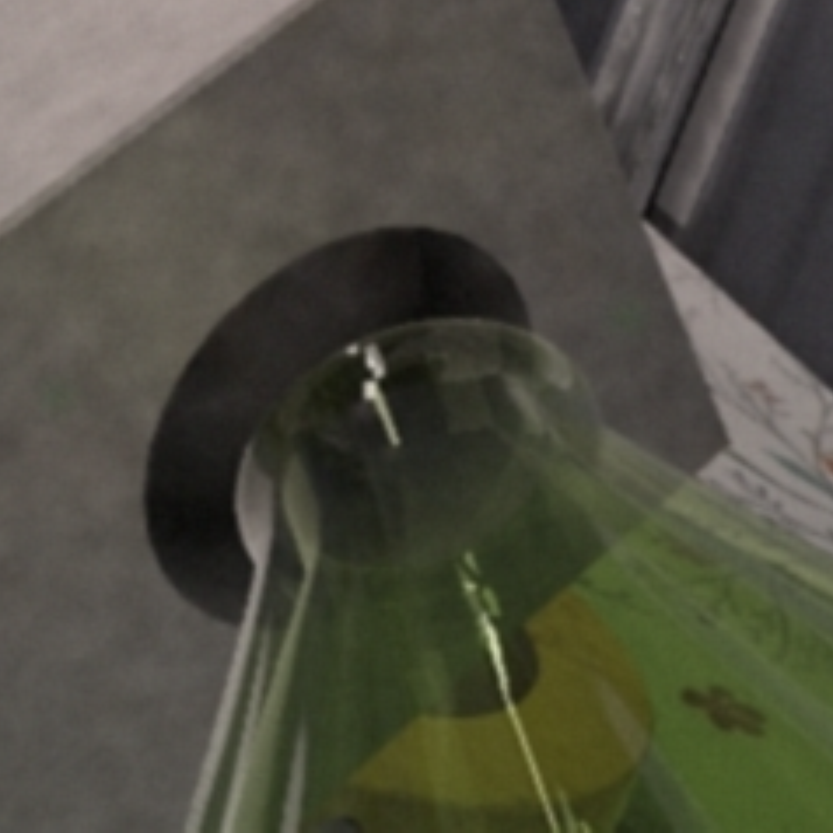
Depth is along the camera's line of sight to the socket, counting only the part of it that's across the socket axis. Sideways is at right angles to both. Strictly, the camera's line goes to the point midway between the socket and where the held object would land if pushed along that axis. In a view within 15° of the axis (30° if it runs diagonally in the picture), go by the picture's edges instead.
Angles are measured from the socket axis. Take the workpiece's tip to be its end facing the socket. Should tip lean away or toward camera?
toward
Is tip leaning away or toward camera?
away
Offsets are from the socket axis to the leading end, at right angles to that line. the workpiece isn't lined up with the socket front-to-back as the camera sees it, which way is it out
forward, toward the camera
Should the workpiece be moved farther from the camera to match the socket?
Yes
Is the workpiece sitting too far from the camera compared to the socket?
No
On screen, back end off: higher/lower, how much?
Lower, 18°
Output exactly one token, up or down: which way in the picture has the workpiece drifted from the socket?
up
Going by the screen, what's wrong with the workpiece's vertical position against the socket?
It's high
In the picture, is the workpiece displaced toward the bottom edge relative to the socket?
No
